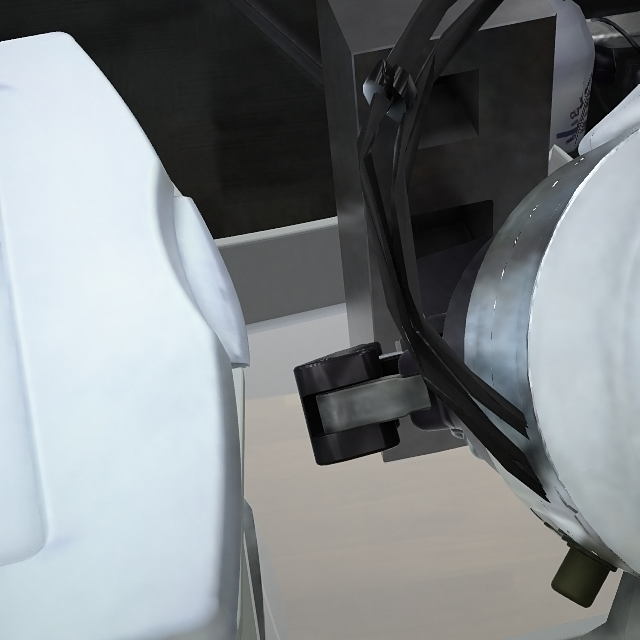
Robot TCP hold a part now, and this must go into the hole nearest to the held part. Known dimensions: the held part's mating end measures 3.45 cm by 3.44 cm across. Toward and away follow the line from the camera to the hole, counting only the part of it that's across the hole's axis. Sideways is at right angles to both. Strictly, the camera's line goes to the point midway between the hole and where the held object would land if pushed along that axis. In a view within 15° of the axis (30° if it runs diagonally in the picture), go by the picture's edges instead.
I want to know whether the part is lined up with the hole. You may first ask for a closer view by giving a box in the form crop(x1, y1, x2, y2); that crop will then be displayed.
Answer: crop(320, 150, 530, 360)
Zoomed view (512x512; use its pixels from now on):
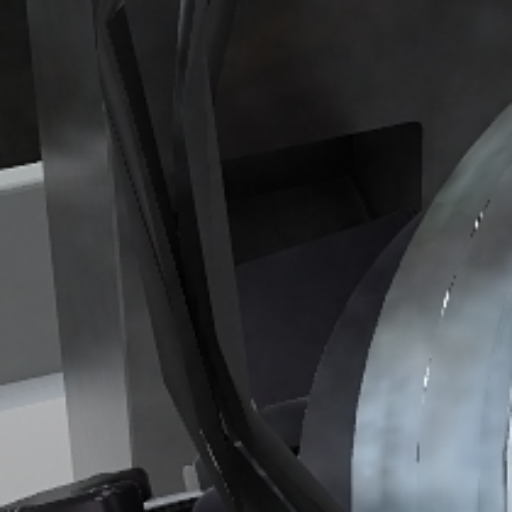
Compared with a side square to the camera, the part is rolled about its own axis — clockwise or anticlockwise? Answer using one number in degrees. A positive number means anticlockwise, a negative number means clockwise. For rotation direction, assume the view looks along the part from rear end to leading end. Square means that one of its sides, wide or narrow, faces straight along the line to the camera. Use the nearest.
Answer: -7
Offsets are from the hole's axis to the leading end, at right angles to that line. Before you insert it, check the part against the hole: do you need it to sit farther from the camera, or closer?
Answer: Closer
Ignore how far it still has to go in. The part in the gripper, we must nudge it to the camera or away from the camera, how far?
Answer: To the camera, 7.1 mm.
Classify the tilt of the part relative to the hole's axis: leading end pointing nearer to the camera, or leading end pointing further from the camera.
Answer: Nearer
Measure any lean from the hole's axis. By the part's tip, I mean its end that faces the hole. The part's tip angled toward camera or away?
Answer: toward
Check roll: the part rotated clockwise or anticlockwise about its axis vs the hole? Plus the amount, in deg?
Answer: Anticlockwise, 9 degrees
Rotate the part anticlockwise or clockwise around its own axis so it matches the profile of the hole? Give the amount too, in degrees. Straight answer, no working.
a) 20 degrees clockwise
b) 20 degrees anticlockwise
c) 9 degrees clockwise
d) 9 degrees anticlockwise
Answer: c
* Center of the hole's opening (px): (298, 244)
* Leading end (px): (312, 308)
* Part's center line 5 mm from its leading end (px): (323, 334)
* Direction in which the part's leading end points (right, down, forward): [-0.25, -0.78, 0.58]
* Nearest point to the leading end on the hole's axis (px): (310, 271)
